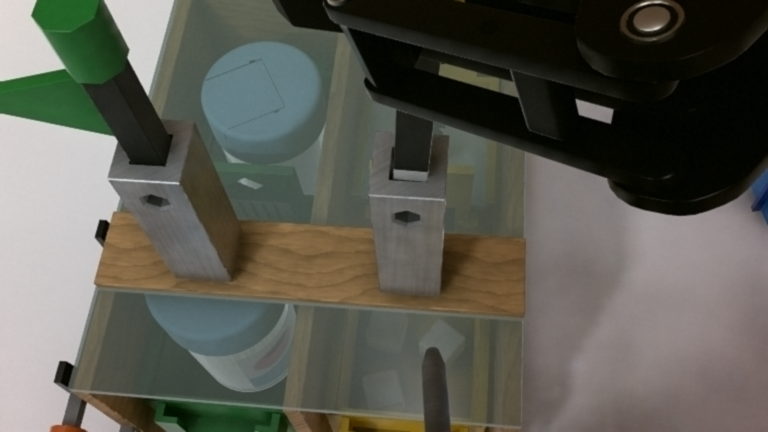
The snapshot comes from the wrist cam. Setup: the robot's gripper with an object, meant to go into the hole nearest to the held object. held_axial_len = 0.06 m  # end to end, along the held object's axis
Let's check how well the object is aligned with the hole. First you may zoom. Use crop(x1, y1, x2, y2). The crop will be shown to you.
crop(330, 42, 720, 432)
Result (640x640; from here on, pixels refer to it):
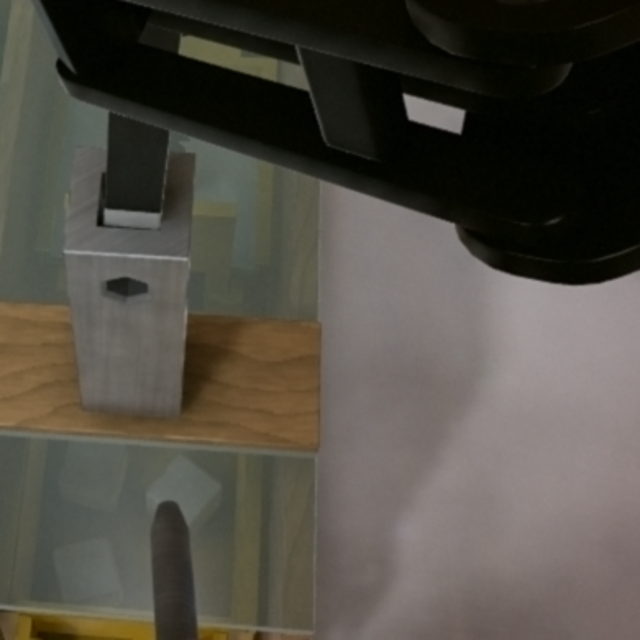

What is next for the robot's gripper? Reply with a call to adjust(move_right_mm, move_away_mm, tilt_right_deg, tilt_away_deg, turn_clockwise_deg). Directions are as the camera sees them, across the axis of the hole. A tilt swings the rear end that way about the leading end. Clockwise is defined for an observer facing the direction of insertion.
adjust(-9.1, 3.1, -6, 18, 0)

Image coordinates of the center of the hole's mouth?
(126, 289)

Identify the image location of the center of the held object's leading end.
(168, 505)

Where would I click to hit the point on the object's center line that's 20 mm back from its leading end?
(176, 623)

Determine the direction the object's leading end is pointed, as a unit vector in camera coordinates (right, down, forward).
[-0.01, -0.70, 0.71]

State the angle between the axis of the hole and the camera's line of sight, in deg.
63°

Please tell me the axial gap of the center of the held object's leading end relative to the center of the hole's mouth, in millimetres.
37.2 mm

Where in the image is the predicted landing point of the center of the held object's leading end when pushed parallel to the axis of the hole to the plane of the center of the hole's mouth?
(182, 285)
